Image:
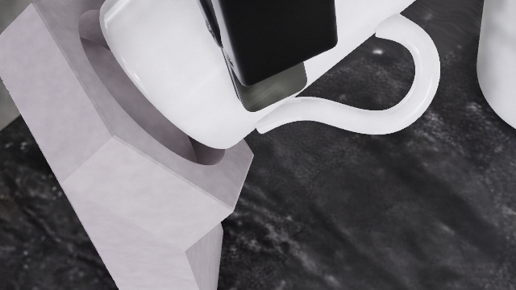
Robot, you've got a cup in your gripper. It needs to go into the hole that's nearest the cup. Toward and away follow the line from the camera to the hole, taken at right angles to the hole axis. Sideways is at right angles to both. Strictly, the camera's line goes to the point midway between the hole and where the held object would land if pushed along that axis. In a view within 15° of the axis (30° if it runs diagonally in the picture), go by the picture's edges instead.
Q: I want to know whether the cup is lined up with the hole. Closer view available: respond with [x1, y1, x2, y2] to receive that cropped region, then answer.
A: [0, 0, 280, 280]
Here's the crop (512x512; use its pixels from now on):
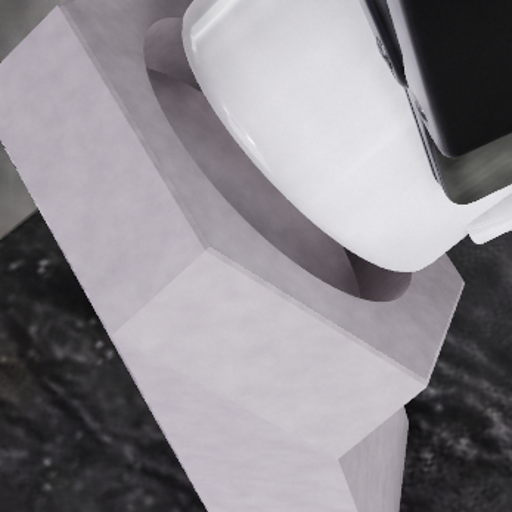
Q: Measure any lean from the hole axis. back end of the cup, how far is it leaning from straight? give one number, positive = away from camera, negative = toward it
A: +3°
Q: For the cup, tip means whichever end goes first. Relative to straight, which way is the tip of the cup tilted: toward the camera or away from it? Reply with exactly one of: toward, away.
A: toward
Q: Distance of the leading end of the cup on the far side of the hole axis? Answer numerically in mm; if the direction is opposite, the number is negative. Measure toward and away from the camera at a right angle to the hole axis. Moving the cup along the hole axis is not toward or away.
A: 2
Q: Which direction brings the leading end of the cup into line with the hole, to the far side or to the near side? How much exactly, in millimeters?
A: 2 mm to the near side
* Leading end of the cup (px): [304, 141]
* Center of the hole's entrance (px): [284, 157]
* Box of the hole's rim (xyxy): [144, 17, 411, 301]
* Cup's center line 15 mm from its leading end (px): [361, 91]
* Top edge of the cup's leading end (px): [187, 12]
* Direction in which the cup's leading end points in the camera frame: [-0.74, 0.62, 0.27]
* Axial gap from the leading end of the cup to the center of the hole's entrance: 4 mm
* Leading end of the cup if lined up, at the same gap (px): [300, 142]
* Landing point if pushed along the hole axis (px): [288, 156]
